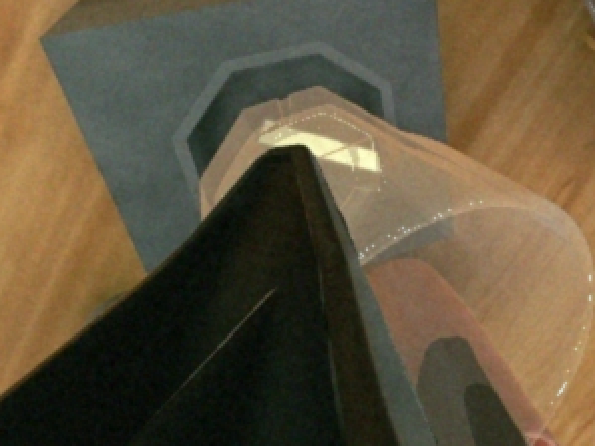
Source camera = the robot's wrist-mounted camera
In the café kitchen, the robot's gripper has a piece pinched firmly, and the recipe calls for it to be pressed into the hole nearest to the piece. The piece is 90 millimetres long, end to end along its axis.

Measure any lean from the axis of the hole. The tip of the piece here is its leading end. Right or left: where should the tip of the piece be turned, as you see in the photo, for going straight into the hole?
right
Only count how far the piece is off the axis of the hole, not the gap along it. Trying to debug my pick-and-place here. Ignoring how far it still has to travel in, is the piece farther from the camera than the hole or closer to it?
Farther
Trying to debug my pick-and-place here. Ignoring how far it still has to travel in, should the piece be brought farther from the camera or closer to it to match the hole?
Closer
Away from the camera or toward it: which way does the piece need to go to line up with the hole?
toward
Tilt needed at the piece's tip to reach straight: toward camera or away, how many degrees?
Toward, 4°
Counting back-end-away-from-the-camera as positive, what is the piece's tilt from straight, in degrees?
-4 degrees
